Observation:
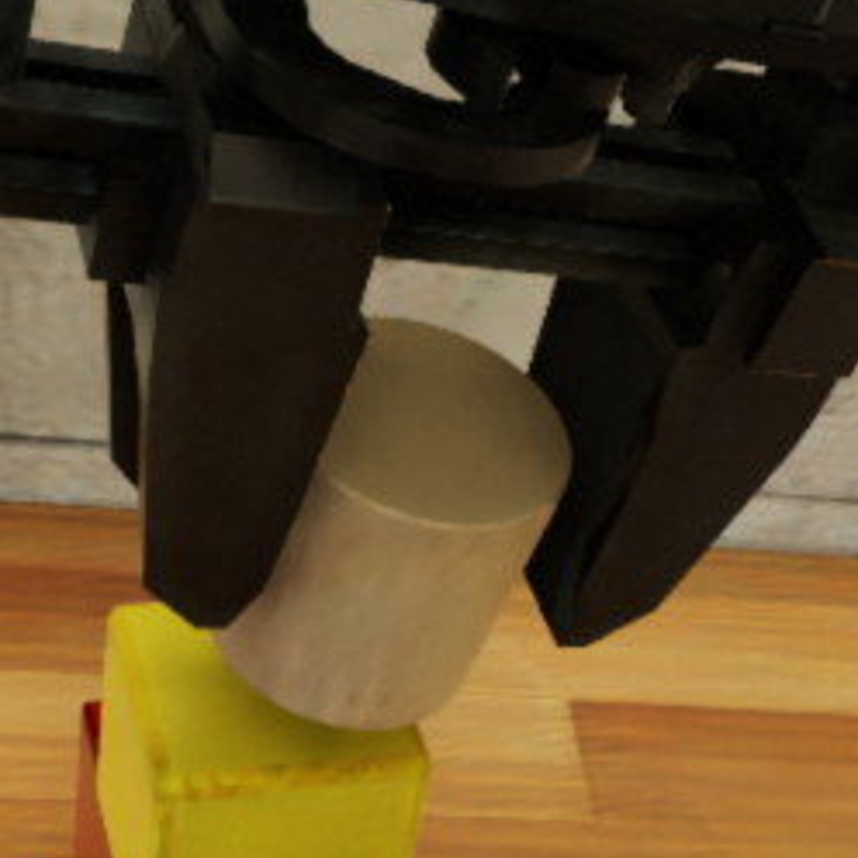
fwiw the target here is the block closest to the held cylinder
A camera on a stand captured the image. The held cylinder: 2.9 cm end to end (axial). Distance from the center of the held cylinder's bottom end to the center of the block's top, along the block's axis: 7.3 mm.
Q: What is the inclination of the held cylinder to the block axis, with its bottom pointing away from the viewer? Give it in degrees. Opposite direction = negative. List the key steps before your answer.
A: If it were straight, the held cylinder would be seen about 50° from end-on
It's seen about 46° from end-on
Its back end leans 50 - 46 = 4° toward the viewer, so its bottom points away from the viewer
Answer: 4

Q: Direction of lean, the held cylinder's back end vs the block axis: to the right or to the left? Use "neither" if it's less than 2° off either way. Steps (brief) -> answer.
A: Bottom at (338, 623)
20 mm back along its center line: (396, 484)
If it were straight, that would be at (363, 466)
The difference has a component of 35.1 px to the right
At about 10.41 px/mm, that's 35.1 / 10.41 = 3.4 mm
Its back end leans asin(3.4 / 20) = 10° that way, so its bottom points to the left
Answer: right

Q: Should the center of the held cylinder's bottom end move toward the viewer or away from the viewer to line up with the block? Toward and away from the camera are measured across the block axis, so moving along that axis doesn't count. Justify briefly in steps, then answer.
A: Bottom at (338, 623), block at (265, 677)
Gap along the axis ≈ 7.3 mm
Pushed straight on, it lands at (329, 675)
Its miss has a component of 11.0 px away from the viewer
Scale that way ≈ 6.32 px/mm
Offset = 11.0 / 6.32 = 1.7 mm
Answer: toward

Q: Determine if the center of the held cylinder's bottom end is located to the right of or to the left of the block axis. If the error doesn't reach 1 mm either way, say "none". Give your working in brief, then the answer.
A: Bottom at (338, 623), block at (265, 677)
Gap along the axis ≈ 7.3 mm
Pushed straight on, it lands at (329, 675)
Its miss has a component of 63.0 px to the right
Scale that way ≈ 9.49 px/mm
Offset = 63.0 / 9.49 = 6.6 mm
Answer: right
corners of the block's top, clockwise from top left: (105, 600), (357, 579), (436, 758), (159, 791)
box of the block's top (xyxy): [105, 579, 436, 791]
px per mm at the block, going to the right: 9.5
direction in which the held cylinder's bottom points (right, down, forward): [-0.31, 0.66, 0.68]
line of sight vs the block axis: 48°
